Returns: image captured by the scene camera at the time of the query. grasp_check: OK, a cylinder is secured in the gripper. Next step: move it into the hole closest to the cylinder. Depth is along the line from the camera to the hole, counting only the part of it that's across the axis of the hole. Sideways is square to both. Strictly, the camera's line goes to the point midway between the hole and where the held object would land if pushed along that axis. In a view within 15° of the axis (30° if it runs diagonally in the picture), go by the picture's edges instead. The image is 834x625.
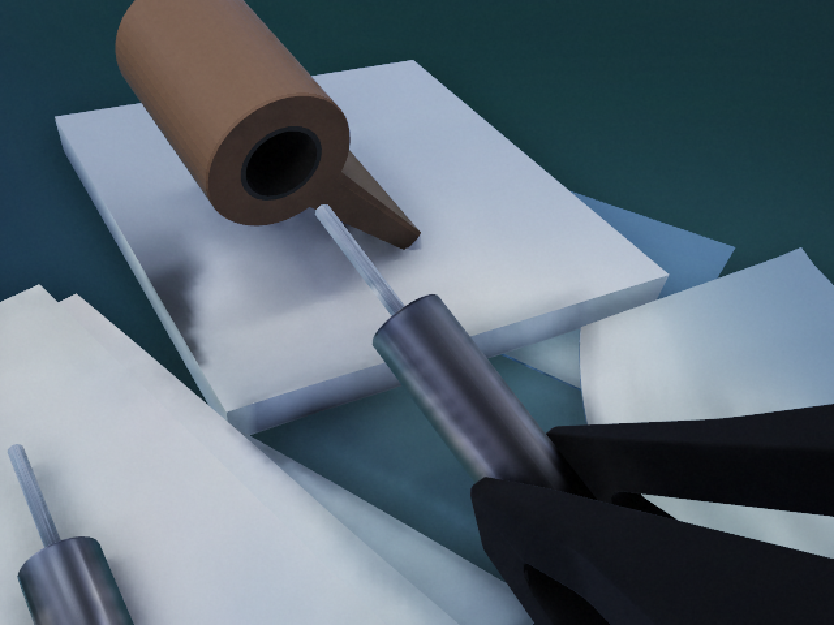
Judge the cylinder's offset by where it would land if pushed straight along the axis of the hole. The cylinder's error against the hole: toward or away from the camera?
Toward
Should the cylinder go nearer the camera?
No
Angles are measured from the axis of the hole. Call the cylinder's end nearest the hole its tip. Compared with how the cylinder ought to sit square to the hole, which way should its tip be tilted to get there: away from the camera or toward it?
Away from the camera
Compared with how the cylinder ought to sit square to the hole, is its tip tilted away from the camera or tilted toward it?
Toward it
